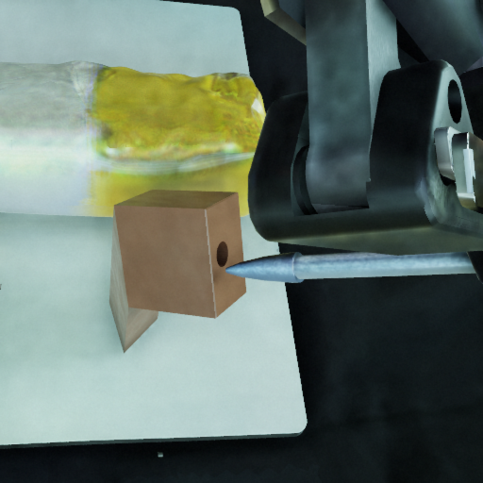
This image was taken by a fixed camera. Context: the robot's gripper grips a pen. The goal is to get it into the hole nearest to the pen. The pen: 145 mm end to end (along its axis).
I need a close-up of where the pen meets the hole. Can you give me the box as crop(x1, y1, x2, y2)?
crop(180, 210, 300, 330)
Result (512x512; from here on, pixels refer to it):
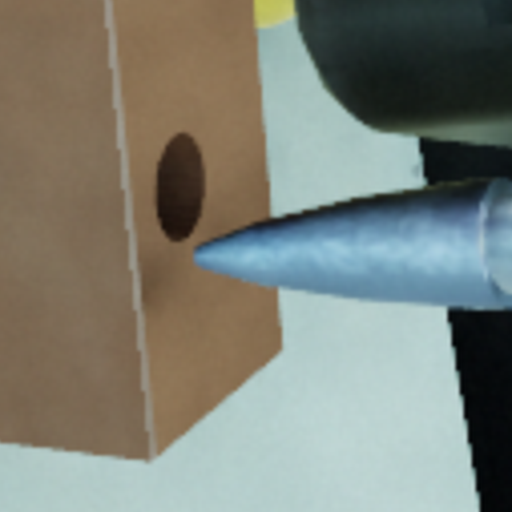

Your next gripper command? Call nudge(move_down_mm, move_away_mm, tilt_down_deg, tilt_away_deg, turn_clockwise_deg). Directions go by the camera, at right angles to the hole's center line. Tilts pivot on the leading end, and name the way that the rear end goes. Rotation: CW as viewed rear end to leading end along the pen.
nudge(-5.6, 0.6, 6, 9, 0)

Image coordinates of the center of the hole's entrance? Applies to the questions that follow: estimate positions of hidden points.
(180, 187)

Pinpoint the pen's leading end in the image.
(200, 256)

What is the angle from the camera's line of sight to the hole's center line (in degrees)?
62.2

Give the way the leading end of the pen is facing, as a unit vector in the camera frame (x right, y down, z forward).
[-0.82, 0.06, 0.57]

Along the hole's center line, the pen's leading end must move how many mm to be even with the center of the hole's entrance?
2.8 mm

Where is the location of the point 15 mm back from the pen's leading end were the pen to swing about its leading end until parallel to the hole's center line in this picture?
(364, 271)

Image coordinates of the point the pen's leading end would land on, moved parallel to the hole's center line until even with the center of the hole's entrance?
(171, 253)

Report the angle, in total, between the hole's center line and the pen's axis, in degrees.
11.3
